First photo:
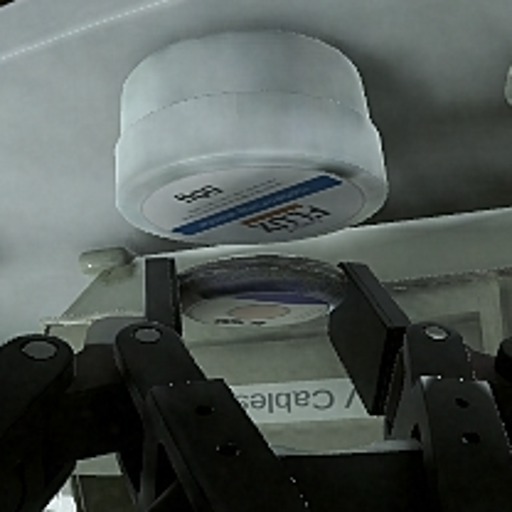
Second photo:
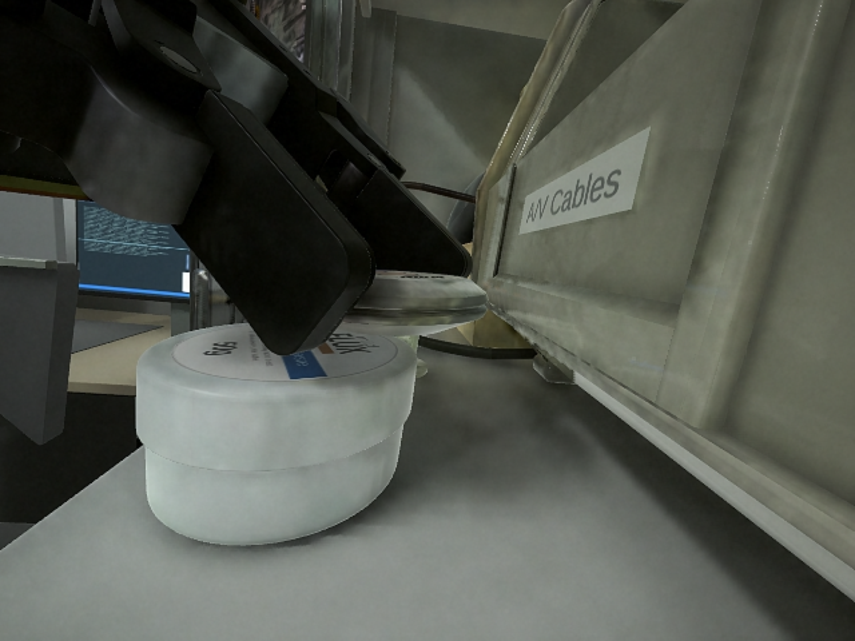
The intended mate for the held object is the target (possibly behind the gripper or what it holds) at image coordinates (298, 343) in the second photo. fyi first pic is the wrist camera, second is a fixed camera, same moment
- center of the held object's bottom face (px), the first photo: (257, 269)
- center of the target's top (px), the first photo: (254, 210)
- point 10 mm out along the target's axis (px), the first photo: (257, 255)
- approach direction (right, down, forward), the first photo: [-0.02, -0.97, 0.25]
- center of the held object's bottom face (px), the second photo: (384, 323)
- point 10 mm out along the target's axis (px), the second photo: (300, 300)
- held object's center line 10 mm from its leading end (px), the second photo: (386, 276)
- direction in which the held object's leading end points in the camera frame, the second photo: [-0.06, 0.98, 0.17]
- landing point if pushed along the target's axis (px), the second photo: (382, 357)
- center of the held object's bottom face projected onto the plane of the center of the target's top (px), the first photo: (255, 239)
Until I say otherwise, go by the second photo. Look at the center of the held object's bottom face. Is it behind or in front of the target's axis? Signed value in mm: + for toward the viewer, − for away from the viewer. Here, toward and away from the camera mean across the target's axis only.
9
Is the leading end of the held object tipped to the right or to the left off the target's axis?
right
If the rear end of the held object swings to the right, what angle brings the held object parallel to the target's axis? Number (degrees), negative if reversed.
2
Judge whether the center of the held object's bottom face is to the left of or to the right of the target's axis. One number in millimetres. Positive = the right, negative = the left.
18
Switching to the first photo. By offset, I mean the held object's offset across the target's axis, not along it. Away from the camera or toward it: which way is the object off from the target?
away
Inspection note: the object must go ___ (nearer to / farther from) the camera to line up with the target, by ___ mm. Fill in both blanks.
Nearer to, 21 mm
